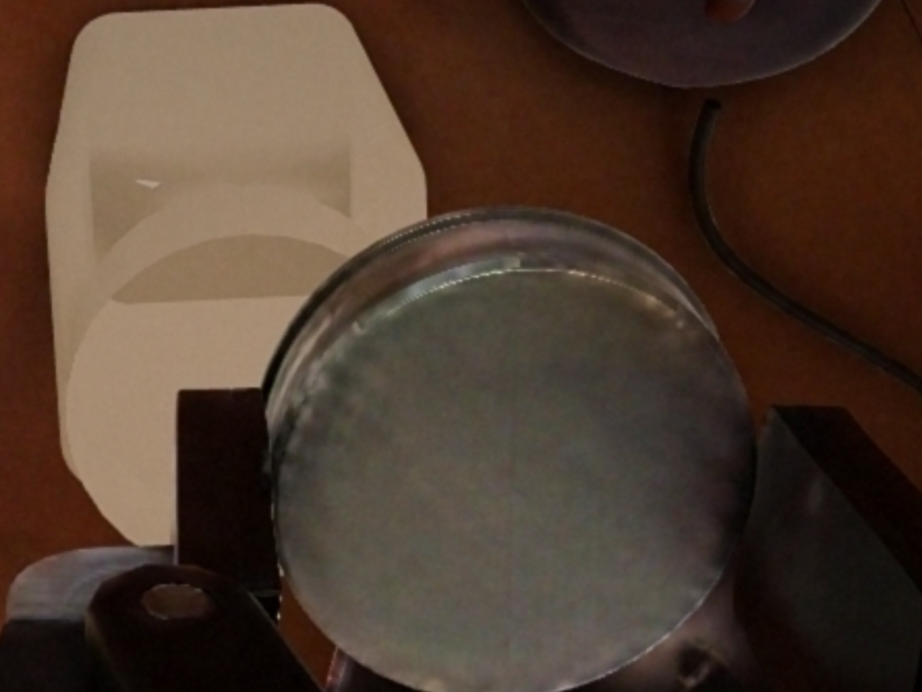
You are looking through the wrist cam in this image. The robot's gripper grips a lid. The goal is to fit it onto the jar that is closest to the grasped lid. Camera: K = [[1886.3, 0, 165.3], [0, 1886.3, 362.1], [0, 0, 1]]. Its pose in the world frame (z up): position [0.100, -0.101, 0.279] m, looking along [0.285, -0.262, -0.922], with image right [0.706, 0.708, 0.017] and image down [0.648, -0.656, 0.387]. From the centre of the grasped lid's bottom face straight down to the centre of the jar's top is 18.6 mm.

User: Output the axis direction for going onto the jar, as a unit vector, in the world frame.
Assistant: [0.00, 0.00, -1.00]
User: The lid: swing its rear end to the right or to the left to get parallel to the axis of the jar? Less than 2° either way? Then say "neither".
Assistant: neither
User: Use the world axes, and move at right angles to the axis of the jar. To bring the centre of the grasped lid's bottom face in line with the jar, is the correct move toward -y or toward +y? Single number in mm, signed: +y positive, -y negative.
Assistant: -18.8
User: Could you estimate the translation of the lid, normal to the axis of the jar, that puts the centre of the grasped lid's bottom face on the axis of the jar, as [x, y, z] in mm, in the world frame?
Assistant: [-10.3, -18.8, 0.0]
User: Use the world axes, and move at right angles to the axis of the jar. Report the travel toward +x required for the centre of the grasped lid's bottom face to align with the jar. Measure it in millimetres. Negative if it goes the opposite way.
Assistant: -10.3
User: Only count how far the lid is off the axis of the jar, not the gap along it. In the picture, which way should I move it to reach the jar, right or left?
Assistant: left
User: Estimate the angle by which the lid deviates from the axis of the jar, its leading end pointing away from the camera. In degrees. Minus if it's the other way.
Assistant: -0.6
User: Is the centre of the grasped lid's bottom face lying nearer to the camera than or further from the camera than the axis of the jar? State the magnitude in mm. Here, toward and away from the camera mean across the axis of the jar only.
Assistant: nearer, 0.1 mm
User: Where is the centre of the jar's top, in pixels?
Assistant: [250, 413]
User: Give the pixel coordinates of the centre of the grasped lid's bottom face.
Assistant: [490, 435]
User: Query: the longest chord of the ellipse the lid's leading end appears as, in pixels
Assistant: 485 px
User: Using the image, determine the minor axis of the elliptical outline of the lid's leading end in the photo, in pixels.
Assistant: 429 px
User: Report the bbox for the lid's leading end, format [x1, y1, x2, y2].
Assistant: [252, 204, 728, 643]
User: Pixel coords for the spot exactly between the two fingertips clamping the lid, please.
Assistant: [493, 482]
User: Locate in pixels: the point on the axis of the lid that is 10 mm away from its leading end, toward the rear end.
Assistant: [510, 485]
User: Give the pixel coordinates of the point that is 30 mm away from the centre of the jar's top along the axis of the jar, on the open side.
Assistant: [271, 556]
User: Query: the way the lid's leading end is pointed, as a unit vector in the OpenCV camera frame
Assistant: [-0.02, -0.40, 0.92]
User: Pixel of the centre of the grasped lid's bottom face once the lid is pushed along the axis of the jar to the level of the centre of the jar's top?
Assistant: [457, 356]
